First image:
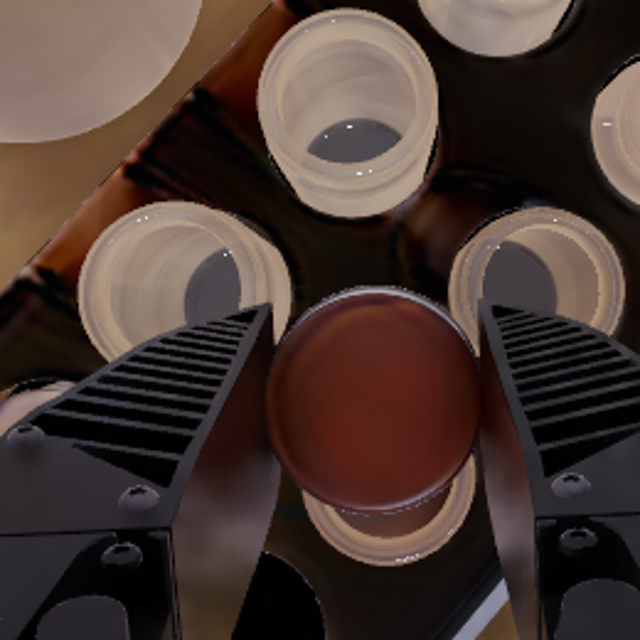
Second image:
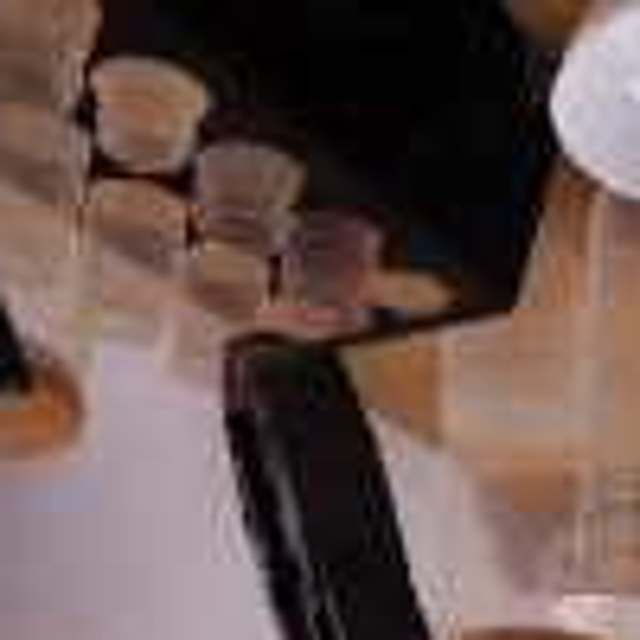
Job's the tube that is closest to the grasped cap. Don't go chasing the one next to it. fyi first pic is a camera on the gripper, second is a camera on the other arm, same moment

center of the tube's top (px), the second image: x=323, y=318
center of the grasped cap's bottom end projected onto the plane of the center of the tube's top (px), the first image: x=376, y=387
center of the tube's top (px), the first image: x=388, y=480
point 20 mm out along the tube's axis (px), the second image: x=317, y=379
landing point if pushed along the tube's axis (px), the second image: x=276, y=312
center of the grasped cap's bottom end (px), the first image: x=376, y=391
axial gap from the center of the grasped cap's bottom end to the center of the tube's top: 13.6 mm
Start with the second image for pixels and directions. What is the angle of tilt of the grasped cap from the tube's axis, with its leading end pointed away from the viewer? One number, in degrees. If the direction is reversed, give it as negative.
-2
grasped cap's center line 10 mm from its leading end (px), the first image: x=374, y=399
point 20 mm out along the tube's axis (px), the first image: x=389, y=496
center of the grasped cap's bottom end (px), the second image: x=272, y=353
